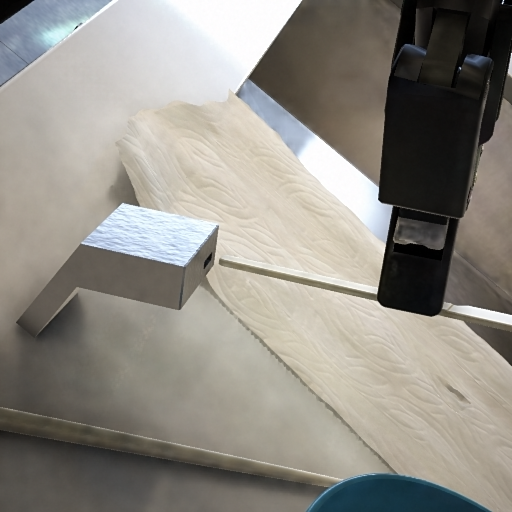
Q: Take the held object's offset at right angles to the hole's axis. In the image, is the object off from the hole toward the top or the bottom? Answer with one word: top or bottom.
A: top

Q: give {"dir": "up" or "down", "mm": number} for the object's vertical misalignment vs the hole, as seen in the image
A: {"dir": "up", "mm": 1}

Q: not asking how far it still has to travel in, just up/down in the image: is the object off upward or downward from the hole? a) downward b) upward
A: b

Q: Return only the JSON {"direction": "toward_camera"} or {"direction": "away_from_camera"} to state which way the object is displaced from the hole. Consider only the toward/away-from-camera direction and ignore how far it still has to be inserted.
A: {"direction": "away_from_camera"}

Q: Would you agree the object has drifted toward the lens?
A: No

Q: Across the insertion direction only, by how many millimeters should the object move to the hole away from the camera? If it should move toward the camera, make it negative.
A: -3 mm
